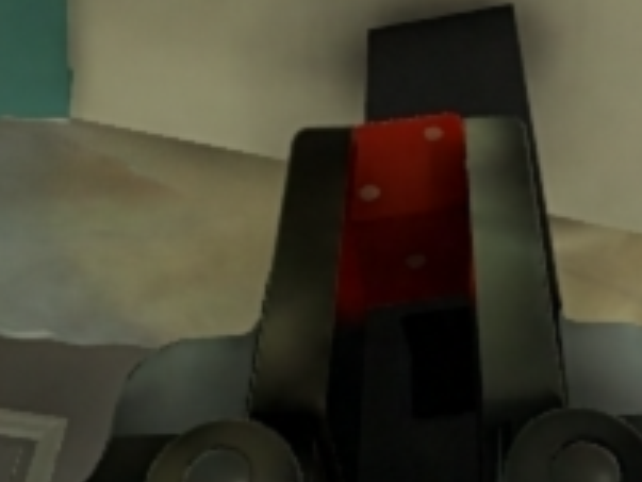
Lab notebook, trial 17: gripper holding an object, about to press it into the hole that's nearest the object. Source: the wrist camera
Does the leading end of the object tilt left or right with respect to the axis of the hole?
Left

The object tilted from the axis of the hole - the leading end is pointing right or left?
Left

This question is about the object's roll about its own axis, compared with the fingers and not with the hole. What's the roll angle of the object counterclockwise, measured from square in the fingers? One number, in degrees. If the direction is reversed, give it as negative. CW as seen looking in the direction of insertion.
8

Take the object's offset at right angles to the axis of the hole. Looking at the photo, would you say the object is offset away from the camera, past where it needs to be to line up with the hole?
Yes

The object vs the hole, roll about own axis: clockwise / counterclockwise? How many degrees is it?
7° counterclockwise

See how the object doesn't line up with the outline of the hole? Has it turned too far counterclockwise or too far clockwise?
counterclockwise

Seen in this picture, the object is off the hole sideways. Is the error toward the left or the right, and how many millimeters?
Toward the left, 2.3 mm
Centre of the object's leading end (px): (410,255)
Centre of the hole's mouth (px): (459,357)
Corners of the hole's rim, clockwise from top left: (397,315), (516,299), (529,405), (398,421)
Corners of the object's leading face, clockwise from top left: (342,218), (461,202), (484,294), (353,313)
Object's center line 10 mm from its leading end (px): (405,199)
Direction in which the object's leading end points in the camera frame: [0.04, 0.67, 0.74]
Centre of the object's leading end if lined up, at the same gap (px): (431,260)
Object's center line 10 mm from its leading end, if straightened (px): (392,201)
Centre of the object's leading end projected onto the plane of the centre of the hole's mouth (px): (441,352)
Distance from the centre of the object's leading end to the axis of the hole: 3.0 mm
